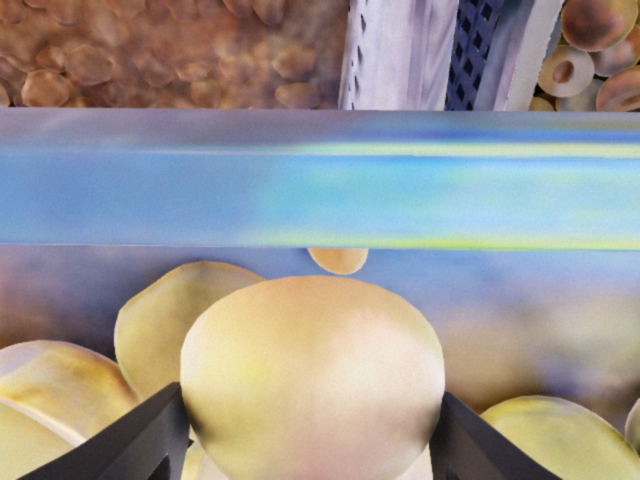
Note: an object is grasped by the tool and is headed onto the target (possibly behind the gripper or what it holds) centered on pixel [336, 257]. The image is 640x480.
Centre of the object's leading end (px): (313, 371)
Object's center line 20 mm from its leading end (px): (311, 459)
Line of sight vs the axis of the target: 38°
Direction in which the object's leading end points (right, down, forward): [0.01, -0.61, 0.79]
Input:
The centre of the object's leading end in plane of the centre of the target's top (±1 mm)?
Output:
No
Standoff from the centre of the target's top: 44.9 mm
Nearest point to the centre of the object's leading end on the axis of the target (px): (339, 383)
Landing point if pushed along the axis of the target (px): (317, 247)
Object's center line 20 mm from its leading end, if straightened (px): (311, 457)
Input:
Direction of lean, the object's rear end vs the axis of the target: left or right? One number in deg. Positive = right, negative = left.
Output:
0
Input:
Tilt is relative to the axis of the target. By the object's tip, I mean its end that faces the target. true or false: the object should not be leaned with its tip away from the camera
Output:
false
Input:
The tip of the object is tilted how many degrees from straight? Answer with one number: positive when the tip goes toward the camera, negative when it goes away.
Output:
+2°
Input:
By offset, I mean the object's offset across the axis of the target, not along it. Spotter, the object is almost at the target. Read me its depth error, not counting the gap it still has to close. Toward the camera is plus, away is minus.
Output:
+3.8 mm
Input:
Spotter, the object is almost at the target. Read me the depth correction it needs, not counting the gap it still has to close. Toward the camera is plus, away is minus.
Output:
-3.8 mm
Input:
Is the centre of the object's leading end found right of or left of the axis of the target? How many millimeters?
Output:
Left, 5.5 mm
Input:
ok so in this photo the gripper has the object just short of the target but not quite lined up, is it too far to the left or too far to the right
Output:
too far to the left
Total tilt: 2°
